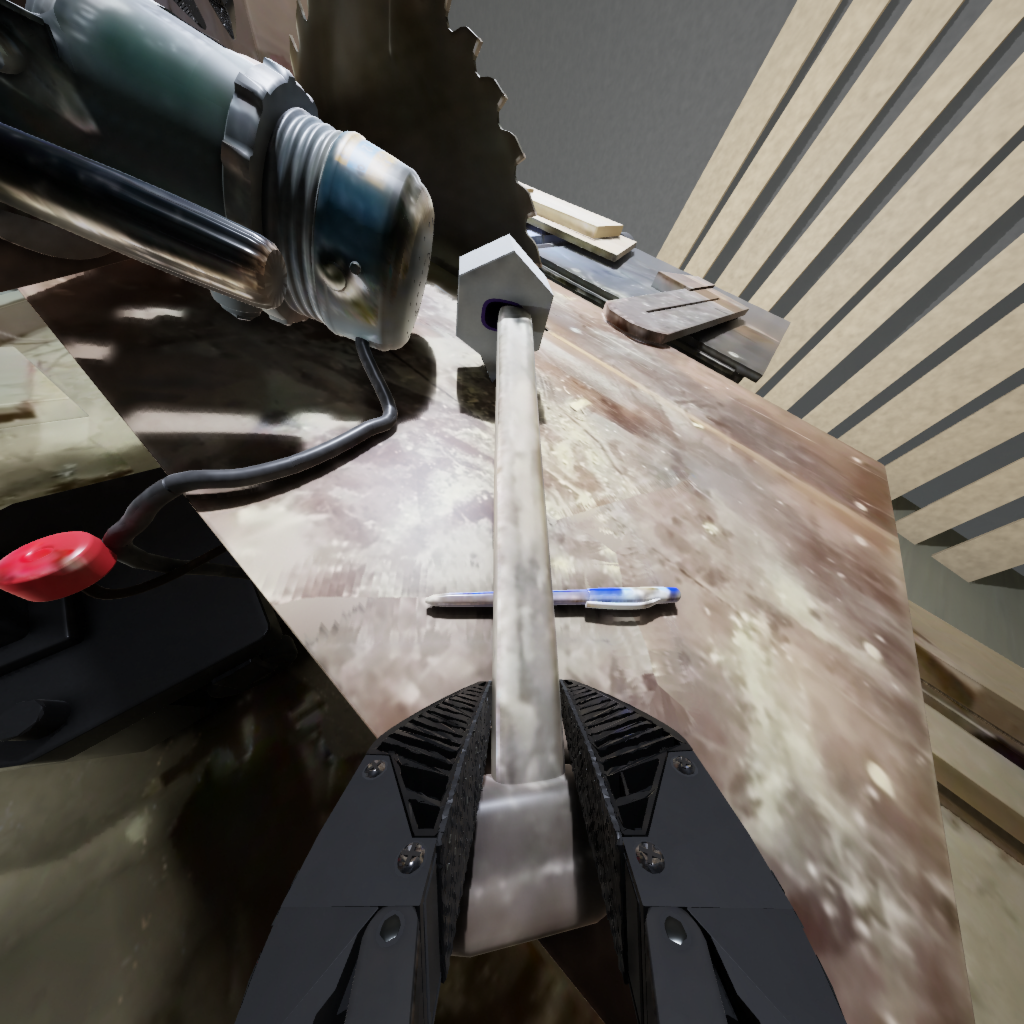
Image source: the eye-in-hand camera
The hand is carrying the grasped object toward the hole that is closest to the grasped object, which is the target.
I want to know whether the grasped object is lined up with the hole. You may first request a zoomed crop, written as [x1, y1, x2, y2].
[450, 260, 610, 420]
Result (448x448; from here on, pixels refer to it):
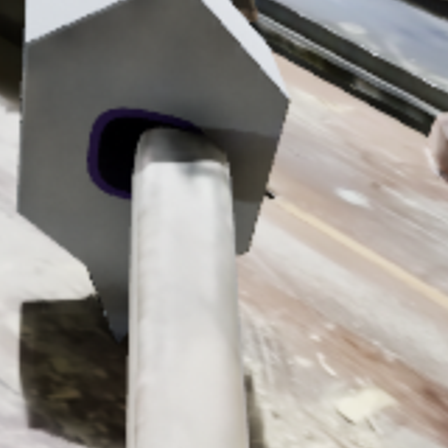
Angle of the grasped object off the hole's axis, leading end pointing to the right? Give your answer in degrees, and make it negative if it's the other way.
5
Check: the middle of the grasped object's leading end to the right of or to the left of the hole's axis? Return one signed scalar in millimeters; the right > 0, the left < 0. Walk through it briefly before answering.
Leading end at (180, 160), hole at (148, 159)
Gap along the axis ≈ 2.3 mm
Pushed straight in, it lands at (179, 156)
Its miss has a component of 31.1 px to the right
Scale that way ≈ 3.61 px/mm
Offset = 31.1 / 3.61 = 8.6 mm
Answer: 8.6
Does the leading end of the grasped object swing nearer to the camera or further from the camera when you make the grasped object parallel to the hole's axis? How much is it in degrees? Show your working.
If it were straight, the grasped object would be seen about 23° from end-on
It's seen about 30° from end-on
Its tail end leans 30 - 23 = 7° further from the camera, so its leading end points nearer to the camera
Answer: 7° further
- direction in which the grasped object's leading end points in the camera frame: [-0.02, -0.89, 0.45]
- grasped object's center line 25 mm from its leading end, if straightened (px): (189, 203)
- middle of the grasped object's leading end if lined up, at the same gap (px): (149, 162)
